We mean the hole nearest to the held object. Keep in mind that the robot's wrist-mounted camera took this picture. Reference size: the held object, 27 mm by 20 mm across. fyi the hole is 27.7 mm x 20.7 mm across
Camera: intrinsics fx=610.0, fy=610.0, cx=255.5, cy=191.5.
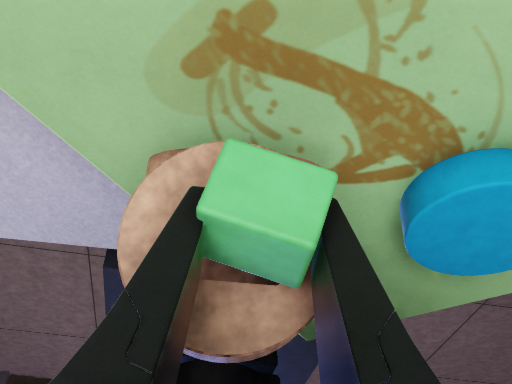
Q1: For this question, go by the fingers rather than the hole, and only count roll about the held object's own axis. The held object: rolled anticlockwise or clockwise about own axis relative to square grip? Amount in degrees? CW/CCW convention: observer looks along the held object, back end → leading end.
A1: Clockwise, 15°
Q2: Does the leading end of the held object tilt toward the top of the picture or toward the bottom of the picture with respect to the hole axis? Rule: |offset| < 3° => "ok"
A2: Down
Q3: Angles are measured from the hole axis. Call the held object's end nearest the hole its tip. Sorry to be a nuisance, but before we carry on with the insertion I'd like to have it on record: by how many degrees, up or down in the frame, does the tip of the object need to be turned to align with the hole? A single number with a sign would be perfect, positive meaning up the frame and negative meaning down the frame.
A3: +8°
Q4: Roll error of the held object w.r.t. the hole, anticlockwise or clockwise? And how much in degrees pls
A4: Clockwise, 15°
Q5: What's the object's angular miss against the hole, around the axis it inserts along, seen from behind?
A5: 15 degrees clockwise
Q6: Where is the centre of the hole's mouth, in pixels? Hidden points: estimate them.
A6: [229, 242]
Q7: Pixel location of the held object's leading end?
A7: [260, 239]
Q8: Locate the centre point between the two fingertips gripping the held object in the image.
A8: [253, 204]
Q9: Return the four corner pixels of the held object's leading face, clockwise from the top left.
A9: [223, 190], [320, 222], [299, 291], [196, 256]
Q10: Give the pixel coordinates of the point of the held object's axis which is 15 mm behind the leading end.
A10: [264, 213]
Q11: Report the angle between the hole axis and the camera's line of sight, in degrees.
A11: 15°
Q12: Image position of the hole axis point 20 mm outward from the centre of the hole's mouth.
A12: [230, 219]
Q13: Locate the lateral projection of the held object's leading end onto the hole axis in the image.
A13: [229, 239]
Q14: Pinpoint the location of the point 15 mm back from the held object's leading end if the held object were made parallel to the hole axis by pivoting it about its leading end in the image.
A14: [264, 222]
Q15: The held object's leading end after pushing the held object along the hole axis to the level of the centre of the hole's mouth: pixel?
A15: [259, 241]
